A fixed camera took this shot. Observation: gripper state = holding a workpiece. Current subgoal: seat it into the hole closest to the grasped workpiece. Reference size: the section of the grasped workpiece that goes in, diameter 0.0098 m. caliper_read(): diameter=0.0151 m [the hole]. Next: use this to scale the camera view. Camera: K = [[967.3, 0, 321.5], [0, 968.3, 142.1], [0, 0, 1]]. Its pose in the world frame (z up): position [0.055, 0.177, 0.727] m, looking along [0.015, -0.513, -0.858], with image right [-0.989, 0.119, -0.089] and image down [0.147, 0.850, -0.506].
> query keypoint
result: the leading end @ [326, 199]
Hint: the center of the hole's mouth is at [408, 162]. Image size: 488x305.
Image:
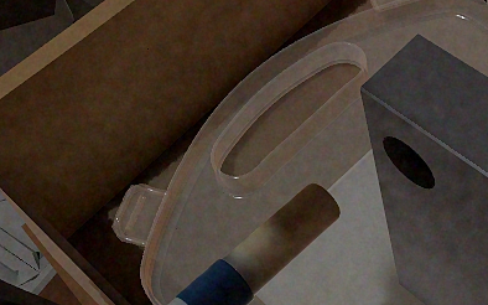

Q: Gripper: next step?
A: Swing the workpiece's tail end 2° down in the image and 5° away from the camera, pivoting on its leading end. Move the workpiece 0.0068 m down in the image and 0.0027 m towards the camera. Then slide it straight in.
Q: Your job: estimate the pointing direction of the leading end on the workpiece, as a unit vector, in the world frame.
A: [-0.78, -0.62, -0.09]
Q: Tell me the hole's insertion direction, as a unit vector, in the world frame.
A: [-0.78, -0.63, 0.00]
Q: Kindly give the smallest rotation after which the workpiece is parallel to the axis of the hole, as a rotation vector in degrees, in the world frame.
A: [-3, 4, 0]
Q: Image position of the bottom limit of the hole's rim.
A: [433, 188]
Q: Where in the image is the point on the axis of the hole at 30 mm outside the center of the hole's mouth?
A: [312, 257]
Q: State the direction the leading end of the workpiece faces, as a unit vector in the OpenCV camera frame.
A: [0.70, -0.60, 0.39]
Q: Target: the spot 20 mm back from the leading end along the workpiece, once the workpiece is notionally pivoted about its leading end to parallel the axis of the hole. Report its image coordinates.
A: [259, 263]
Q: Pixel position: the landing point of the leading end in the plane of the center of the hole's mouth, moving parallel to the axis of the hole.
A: [383, 143]
